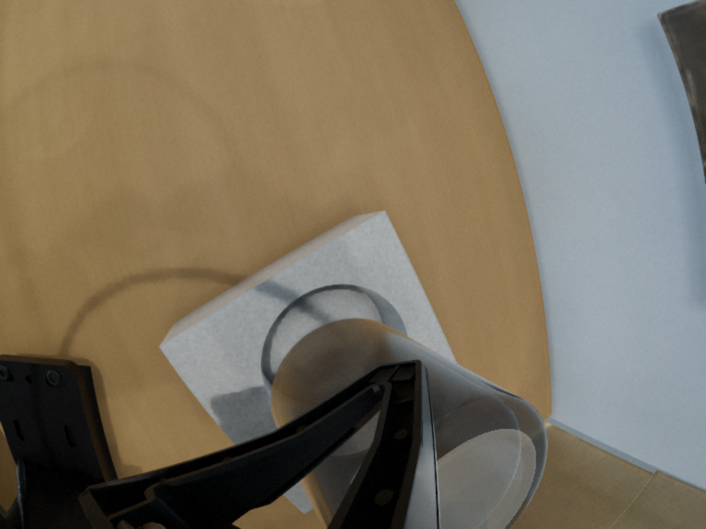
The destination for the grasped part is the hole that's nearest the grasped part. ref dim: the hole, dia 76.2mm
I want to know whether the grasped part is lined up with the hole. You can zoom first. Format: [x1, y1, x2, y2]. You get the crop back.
[140, 129, 540, 529]
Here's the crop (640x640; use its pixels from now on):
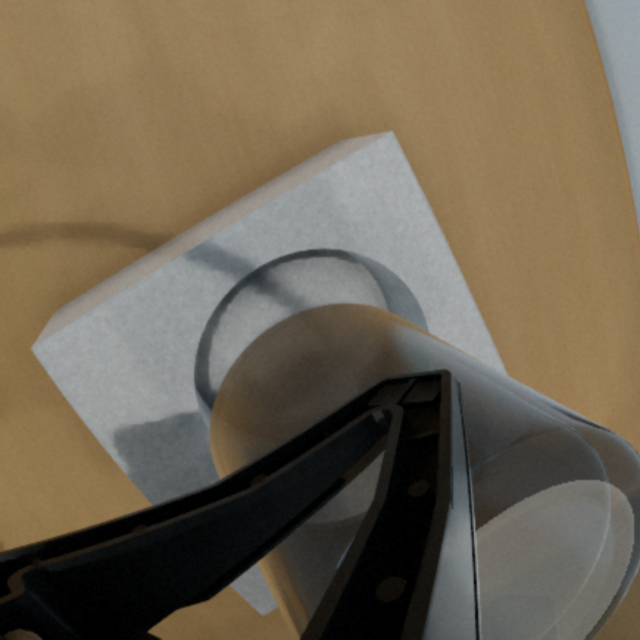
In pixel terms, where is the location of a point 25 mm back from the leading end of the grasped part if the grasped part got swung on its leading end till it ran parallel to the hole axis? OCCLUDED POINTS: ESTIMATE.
(371, 465)
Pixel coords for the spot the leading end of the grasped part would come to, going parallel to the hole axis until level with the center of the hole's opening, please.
(319, 405)
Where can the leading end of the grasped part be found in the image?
(336, 425)
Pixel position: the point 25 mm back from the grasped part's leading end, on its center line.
(372, 464)
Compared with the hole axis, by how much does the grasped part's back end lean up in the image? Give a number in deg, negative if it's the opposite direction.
+0.2
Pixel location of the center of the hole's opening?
(320, 372)
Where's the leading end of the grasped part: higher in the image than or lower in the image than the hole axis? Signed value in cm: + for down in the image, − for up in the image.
+1.09
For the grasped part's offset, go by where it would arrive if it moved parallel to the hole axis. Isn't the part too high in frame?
No
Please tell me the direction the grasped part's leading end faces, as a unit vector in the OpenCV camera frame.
[-0.36, -0.06, 0.93]
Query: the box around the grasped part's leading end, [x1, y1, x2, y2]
[209, 303, 445, 529]
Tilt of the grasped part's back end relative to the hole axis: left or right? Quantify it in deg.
1.1 degrees right
